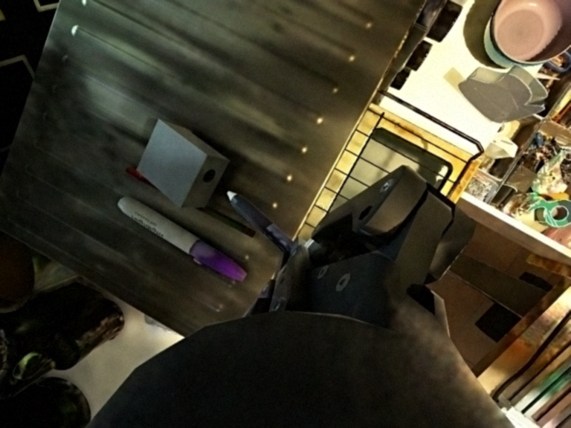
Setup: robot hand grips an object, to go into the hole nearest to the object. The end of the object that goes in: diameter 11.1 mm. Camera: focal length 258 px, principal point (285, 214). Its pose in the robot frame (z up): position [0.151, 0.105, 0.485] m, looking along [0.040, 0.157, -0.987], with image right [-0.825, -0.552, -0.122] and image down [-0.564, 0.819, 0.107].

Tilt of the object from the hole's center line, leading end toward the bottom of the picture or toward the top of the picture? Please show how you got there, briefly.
Leading end at (228, 192)
50 mm back along its center line: (275, 234)
If it were straight, that would be at (278, 231)
The difference has a component of 4.8 px toward the bottom of the picture
At about 1.44 px/mm, that's 4.8 / 1.44 = 3.3 mm
Its rear end leans asin(3.3 / 50) = 4° that way, so its leading end points toward the top of the picture
Final answer: up

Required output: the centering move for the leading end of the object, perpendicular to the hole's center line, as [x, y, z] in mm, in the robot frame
[0.5, -1.4, 1.9]

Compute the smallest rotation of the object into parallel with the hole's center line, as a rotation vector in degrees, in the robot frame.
[1, -3, 3]

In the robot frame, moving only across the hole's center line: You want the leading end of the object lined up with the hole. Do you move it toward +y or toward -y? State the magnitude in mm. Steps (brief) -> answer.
Move toward the bottom of the picture ≈ -1.0 mm, along [0.06, 0.97, 0.22]
Move away from the viewer ≈ -2.2 mm, along [-0.24, 0.23, -0.94]
y: -1.0 × 0.97 + -2.2 × 0.23 = -1.5 mm
Final answer: 1.5 mm -y

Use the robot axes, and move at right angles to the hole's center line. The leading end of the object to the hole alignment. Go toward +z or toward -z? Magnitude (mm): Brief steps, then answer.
Move toward the bottom of the picture ≈ -1.0 mm, along [0.06, 0.97, 0.22]
Move away from the viewer ≈ -2.2 mm, along [-0.24, 0.23, -0.94]
z: -1.0 × 0.22 + -2.2 × -0.94 = 1.8 mm
Final answer: 1.8 mm +z
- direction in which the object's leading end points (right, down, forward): [-0.72, -0.61, 0.33]
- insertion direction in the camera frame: [-0.77, -0.57, 0.29]
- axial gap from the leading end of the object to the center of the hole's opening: 20.1 mm
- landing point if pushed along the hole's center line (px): (209, 178)
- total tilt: 4°
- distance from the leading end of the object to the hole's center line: 2.4 mm
